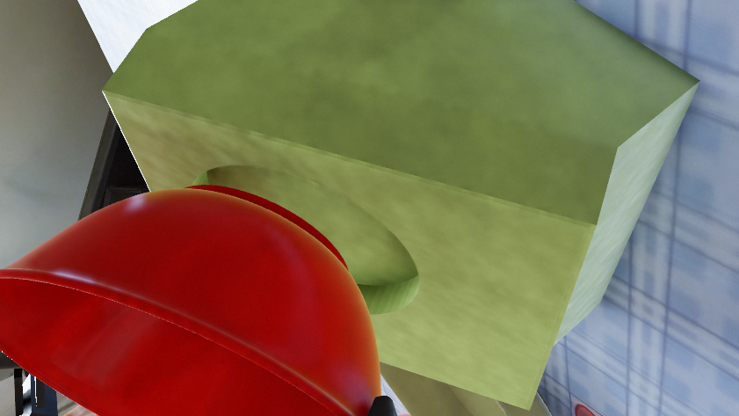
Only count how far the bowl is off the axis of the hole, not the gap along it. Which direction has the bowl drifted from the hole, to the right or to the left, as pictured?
It has drifted to the left.
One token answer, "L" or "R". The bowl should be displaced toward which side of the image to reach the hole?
R
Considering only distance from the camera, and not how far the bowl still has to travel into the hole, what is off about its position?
It is too close to the camera
